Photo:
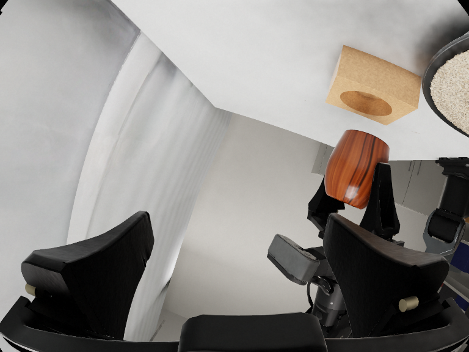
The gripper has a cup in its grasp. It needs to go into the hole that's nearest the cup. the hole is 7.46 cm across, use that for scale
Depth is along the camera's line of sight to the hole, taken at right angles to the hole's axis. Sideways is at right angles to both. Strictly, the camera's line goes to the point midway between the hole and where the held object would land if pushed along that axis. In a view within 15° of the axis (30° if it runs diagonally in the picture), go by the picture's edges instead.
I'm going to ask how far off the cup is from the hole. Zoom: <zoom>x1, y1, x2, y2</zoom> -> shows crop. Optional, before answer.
<zoom>289, 40, 469, 220</zoom>
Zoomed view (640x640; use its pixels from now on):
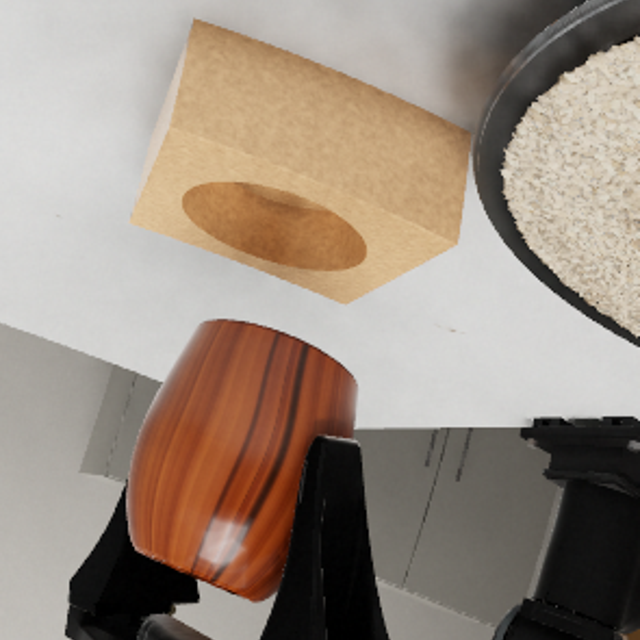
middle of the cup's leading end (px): (277, 359)
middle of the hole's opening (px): (274, 229)
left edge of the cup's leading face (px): (195, 328)
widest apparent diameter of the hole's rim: 193 px
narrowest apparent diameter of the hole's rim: 71 px
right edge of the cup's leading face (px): (358, 392)
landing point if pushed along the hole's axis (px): (308, 229)
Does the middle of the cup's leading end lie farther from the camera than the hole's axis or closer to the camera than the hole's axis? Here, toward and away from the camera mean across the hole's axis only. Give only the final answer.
closer
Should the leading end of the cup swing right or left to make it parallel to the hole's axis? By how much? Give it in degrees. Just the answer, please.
3° left
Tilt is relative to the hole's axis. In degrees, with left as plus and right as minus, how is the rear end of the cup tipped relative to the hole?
+3°
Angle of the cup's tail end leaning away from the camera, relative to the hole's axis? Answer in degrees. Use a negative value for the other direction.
-4
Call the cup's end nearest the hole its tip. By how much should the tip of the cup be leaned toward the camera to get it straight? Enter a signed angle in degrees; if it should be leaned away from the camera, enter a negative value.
4°
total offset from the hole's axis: 16 mm
